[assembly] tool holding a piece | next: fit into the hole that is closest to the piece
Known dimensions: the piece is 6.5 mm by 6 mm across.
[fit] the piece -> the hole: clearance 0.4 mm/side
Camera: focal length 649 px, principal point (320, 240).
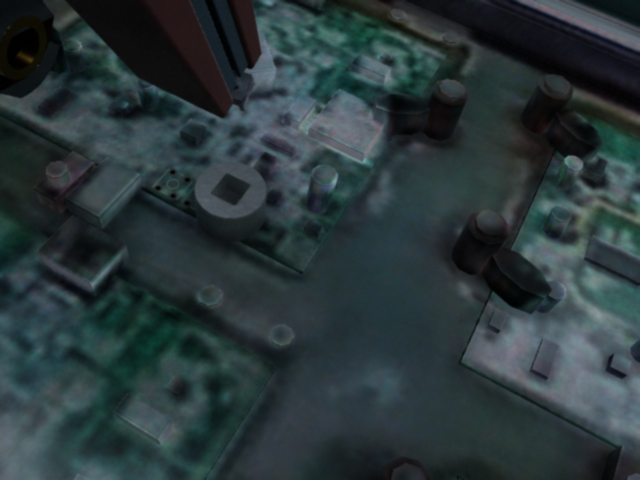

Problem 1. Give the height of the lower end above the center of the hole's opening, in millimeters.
25 mm
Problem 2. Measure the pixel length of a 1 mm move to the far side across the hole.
3.3
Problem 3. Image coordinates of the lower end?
(238, 94)
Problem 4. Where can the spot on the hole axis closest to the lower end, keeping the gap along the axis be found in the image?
(229, 115)
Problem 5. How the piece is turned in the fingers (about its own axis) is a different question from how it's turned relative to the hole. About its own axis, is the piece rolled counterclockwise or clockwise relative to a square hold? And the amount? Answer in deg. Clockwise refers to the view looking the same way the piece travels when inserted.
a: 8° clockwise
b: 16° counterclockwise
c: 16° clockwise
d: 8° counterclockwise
d
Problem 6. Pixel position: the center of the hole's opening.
(230, 189)
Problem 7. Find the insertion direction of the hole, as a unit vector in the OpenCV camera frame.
[-0.11, 0.55, 0.83]
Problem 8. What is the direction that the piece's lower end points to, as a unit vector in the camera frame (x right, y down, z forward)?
[0.09, 0.22, 0.97]
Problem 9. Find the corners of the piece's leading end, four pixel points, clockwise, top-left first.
(232, 77), (255, 84), (244, 111), (221, 104)
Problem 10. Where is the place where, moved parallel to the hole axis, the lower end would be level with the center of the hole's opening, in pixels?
(238, 169)
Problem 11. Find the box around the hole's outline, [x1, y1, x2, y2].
[209, 172, 251, 206]
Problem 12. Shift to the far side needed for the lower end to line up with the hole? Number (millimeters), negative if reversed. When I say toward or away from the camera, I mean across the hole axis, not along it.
-6
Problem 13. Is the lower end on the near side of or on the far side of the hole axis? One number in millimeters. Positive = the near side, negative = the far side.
-6
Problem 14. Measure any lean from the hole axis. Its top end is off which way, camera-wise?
Toward the camera.
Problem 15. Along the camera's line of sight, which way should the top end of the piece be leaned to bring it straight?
Away from the camera
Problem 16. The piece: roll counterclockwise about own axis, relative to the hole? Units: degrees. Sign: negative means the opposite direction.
8
